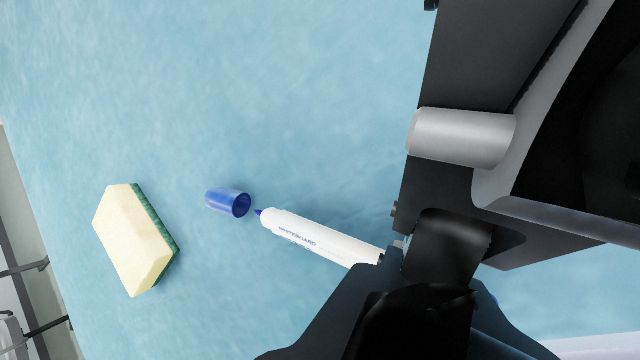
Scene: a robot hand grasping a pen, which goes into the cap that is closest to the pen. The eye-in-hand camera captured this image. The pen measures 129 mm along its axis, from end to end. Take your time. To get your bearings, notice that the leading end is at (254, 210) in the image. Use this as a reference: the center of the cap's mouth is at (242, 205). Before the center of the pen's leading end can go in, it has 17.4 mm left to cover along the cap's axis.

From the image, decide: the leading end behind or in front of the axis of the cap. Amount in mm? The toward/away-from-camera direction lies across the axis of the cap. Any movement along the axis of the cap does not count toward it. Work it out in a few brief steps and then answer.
Leading end at (254, 210), cap at (242, 205)
Gap along the axis ≈ 17.4 mm
Pushed straight in, it lands at (235, 204)
Its miss has a component of 6.8 px toward the viewer
Scale that way ≈ 0.96 px/mm
Offset = 6.8 / 0.96 = 7.1 mm
Answer: In front, 7.1 mm
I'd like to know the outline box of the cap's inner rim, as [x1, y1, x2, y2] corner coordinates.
[234, 196, 248, 214]
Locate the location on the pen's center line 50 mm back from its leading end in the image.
(321, 239)
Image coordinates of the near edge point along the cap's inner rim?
(235, 203)
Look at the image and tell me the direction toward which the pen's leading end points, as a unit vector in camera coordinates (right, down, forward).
[-0.88, -0.27, 0.39]
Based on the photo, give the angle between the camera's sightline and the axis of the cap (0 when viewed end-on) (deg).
50°
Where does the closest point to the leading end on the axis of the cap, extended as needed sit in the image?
(261, 210)
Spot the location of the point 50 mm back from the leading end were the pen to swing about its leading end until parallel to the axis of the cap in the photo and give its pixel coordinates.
(324, 231)
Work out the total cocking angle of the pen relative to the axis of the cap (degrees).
6°
